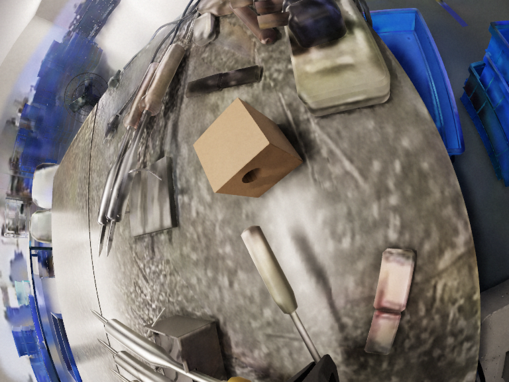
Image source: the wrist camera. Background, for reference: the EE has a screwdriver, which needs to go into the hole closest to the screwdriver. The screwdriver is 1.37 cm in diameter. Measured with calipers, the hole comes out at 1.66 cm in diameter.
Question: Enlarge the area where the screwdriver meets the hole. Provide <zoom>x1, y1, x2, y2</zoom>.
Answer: <zoom>150, 130, 350, 330</zoom>
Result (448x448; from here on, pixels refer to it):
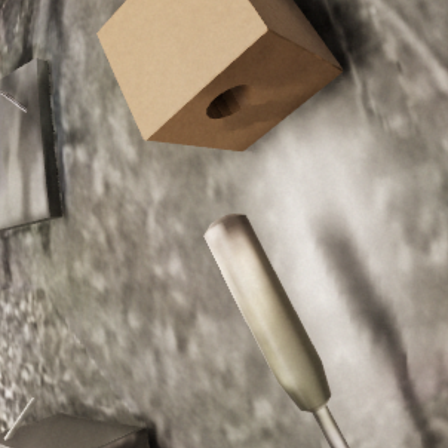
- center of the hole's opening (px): (230, 102)
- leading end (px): (222, 219)
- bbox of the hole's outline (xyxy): [206, 84, 255, 119]
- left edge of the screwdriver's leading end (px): (203, 229)
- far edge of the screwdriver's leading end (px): (225, 222)
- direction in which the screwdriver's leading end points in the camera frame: [-0.44, -0.84, 0.32]
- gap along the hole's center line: 29.5 mm
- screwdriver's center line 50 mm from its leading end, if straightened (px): (302, 371)
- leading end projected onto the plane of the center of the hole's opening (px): (181, 139)
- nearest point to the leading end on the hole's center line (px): (277, 183)

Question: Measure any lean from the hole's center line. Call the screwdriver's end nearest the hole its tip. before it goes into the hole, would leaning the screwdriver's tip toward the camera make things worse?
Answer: yes

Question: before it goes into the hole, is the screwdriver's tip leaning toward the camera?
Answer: yes

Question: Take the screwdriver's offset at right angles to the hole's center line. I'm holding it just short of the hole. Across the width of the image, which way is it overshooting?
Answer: To the left.

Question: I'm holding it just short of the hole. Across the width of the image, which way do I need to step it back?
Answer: To the right.

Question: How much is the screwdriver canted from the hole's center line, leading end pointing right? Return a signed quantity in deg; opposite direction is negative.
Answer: 1.1

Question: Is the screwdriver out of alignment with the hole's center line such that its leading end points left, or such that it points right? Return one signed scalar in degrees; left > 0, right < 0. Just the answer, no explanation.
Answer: -1.1

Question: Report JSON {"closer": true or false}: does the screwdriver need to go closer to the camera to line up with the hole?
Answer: {"closer": true}
